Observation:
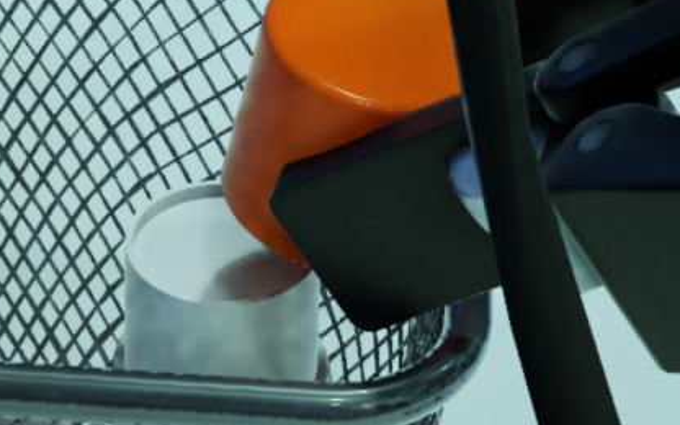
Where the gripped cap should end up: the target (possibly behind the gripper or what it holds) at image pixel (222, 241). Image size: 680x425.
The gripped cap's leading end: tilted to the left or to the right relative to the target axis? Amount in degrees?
left, 10°
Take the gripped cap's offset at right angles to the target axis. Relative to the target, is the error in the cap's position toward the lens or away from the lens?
Toward the lens
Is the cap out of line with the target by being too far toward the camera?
Yes
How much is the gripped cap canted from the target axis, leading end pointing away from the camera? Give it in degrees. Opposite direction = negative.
2
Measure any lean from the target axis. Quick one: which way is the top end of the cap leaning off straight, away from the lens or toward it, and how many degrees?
Toward the lens, 2°
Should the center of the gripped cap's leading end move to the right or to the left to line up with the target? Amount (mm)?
left, 13 mm
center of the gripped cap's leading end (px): [334, 196]
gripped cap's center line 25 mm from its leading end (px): [380, 33]
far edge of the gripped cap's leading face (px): [336, 122]
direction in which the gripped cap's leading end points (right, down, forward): [-0.18, 0.71, 0.68]
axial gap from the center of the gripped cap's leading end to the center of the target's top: 13 mm
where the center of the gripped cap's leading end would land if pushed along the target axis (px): [330, 282]
